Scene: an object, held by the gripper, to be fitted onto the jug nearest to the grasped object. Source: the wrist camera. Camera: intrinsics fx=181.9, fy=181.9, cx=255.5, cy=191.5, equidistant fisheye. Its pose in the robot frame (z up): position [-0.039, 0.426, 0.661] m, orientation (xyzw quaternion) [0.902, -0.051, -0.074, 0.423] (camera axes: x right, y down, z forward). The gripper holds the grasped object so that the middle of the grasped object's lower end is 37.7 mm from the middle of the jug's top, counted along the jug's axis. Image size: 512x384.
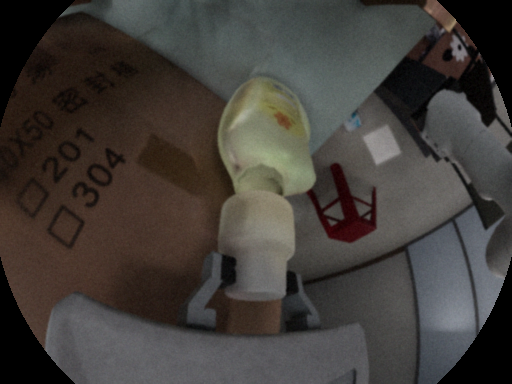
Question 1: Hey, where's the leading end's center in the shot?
[257, 213]
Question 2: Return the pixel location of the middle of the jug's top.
[259, 192]
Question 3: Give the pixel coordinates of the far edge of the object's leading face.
[255, 231]
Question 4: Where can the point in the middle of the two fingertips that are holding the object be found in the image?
[255, 265]
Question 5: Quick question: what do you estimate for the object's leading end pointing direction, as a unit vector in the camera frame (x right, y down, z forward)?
[0.02, -0.73, 0.68]
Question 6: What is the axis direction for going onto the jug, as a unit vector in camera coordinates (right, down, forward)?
[0.09, -0.77, 0.63]
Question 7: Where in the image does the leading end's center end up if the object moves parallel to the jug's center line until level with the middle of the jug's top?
[260, 179]
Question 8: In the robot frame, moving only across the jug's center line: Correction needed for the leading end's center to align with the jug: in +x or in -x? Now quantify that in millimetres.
3.7 mm -x
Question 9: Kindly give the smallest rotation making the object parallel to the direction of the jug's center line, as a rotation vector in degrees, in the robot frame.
[3, -4, 0]
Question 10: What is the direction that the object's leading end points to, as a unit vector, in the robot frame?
[-0.08, -0.05, -1.00]
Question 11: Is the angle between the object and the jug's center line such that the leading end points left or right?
left
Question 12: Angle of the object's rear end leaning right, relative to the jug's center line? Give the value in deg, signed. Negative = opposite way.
+4
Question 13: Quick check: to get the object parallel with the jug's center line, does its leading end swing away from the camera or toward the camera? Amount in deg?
4° toward
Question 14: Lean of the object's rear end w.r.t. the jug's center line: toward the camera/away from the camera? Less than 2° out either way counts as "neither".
toward
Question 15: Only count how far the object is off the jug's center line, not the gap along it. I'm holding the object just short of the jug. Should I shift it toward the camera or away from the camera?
I should shift it away from the camera.
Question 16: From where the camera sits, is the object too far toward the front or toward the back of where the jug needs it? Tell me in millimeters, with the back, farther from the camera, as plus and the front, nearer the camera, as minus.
-18.8 mm
